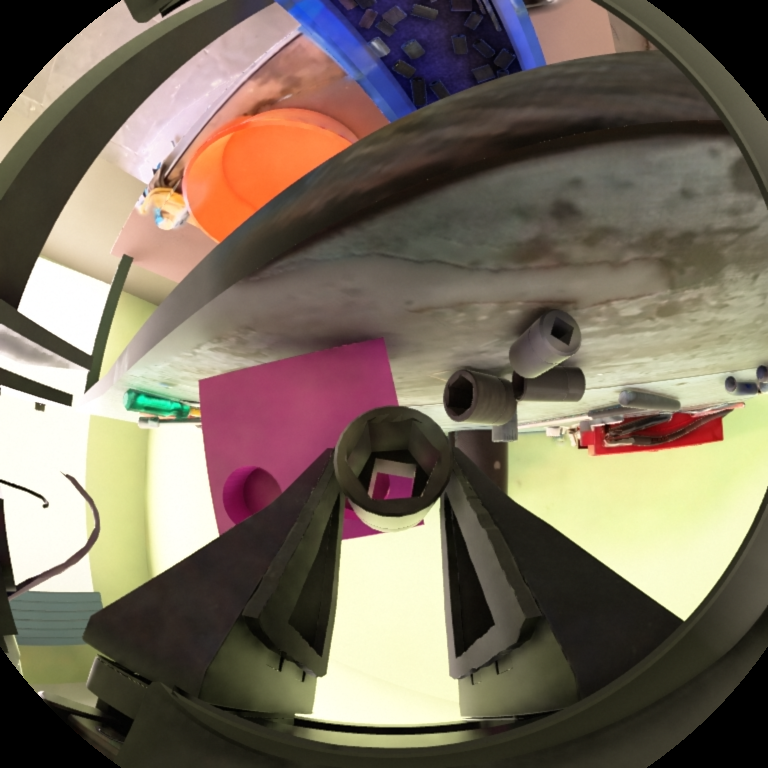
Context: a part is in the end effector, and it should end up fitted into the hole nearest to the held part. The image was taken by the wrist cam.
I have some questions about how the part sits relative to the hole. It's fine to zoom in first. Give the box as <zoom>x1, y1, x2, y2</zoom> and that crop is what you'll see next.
<zoom>280, 410, 550, 680</zoom>
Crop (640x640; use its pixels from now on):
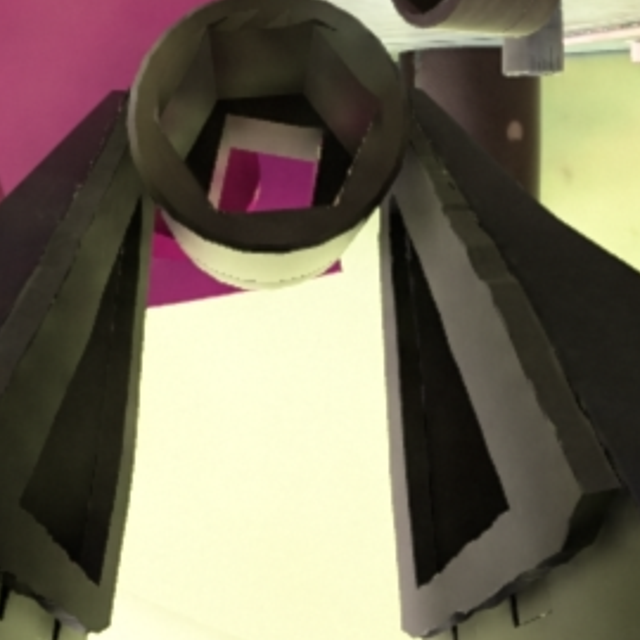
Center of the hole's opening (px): [172, 175]
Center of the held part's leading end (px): [264, 195]
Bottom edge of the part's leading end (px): [265, 291]
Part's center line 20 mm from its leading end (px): [266, 159]
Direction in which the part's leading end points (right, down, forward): [0.01, 0.53, 0.85]
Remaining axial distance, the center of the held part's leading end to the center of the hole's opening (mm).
Unclear from nearly end-on: roughly 21 to 36 mm. A look from the side would help.
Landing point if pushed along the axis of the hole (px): [264, 180]
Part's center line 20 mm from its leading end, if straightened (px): [265, 212]
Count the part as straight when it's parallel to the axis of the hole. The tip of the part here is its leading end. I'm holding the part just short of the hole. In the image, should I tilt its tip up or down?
Up
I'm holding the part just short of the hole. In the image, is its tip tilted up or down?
Down
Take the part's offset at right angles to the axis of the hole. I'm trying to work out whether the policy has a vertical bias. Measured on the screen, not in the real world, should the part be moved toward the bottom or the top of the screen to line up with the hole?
Top
